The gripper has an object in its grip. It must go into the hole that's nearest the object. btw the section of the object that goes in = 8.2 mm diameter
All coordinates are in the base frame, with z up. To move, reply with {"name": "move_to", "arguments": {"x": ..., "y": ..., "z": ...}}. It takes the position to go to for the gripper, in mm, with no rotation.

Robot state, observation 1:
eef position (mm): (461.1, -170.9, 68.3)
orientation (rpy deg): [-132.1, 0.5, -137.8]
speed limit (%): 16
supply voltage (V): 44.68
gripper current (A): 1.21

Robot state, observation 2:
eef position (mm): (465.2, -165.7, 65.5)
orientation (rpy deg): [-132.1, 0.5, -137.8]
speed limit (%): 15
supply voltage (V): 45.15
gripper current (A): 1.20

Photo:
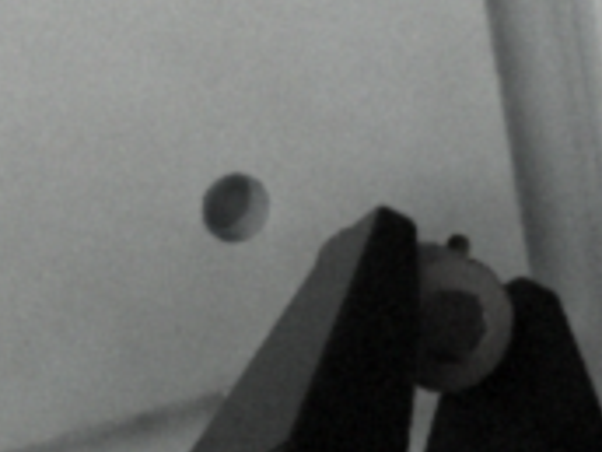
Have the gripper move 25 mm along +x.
{"name": "move_to", "arguments": {"x": 490.2, "y": -165.7, "z": 65.5}}
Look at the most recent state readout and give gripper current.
1.20 A
